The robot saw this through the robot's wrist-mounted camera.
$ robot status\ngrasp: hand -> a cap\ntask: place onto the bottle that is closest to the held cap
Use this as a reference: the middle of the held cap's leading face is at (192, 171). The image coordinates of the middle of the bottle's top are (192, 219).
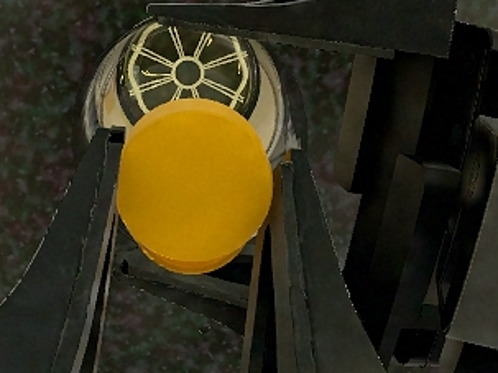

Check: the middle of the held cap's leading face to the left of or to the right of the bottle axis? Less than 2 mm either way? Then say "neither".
neither

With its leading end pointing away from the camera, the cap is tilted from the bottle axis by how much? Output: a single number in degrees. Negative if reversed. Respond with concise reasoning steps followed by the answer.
Leading end at (192, 171)
10 mm back along its center line: (193, 185)
If it were straight, that would be at (193, 185)
The difference has a component of 0.5 px further from the camera
At about 5.32 px/mm, that's 0.5 / 5.32 = 0.1 mm
Its tail end leans asin(0.1 / 10) = 1° that way, so its leading end points nearer to the camera
Answer: -1

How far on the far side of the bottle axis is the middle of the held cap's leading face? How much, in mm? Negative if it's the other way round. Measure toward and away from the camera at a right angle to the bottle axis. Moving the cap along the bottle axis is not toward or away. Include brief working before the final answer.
Leading end at (192, 171), bottle at (192, 219)
Gap along the axis ≈ 2.1 mm
Pushed straight on, it lands at (192, 168)
Its miss has a component of 50.7 px nearer to the camera
Scale that way ≈ 4.76 px/mm
Offset = 50.7 / 4.76 = 10.7 mm
Answer: -10.7

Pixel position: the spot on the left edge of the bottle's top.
(130, 222)

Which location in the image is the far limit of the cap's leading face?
(195, 240)

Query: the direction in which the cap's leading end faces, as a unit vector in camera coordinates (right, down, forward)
[0.05, -0.28, 0.96]

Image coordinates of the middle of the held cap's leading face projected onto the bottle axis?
(192, 222)
